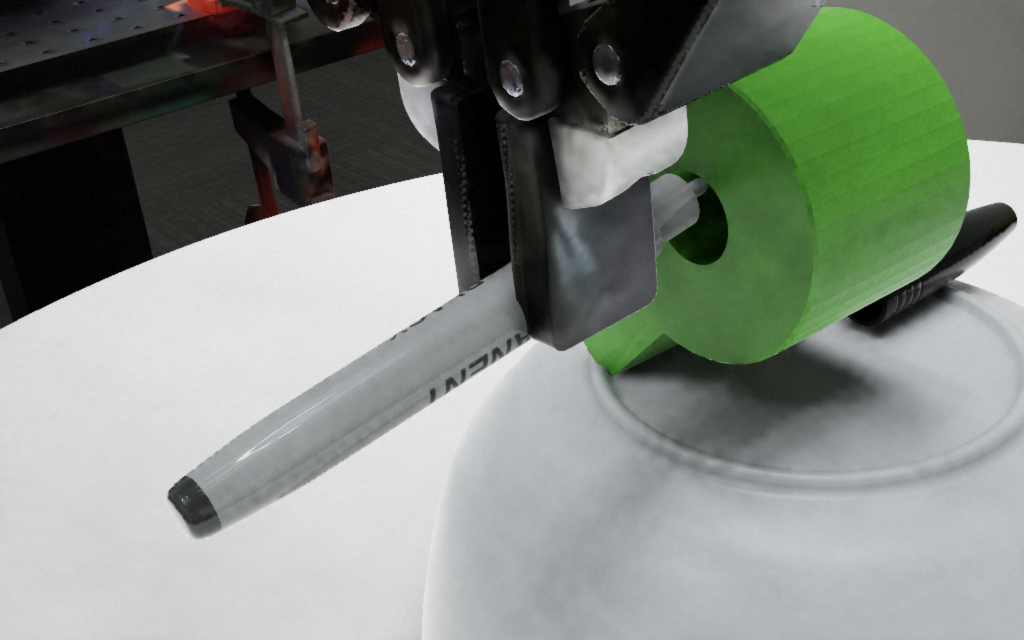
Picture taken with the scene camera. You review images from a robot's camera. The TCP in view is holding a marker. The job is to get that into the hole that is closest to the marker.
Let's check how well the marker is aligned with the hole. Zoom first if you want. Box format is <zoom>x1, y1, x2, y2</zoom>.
<zoom>550, 50, 850, 350</zoom>
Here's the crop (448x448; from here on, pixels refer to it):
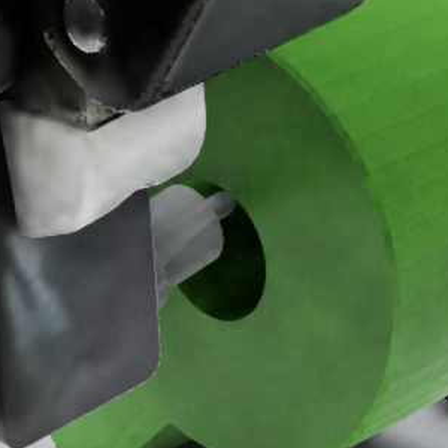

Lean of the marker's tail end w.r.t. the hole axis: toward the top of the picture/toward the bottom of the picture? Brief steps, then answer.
Leading end at (231, 197)
10 mm back along its center line: (169, 237)
If it were straight, that would be at (167, 224)
The difference has a component of 12.7 px toward the bottom of the picture
At about 9.09 px/mm, that's 12.7 / 9.09 = 1.4 mm
Its tail end leans asin(1.4 / 10) = 8° that way, so its leading end points toward the top of the picture
Answer: Down

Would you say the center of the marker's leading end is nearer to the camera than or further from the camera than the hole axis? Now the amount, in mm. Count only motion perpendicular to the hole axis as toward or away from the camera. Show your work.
Leading end at (231, 197), hole at (211, 251)
Gap along the axis ≈ 0.8 mm
Pushed straight in, it lands at (236, 195)
Its miss has a component of 44.6 px nearer to the camera
Scale that way ≈ 5.77 px/mm
Offset = 44.6 / 5.77 = 7.7 mm
Answer: 7.7 mm nearer
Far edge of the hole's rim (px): (168, 268)
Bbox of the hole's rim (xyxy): [160, 180, 265, 320]
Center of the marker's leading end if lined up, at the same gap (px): (206, 253)
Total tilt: 9°
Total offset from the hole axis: 9.1 mm
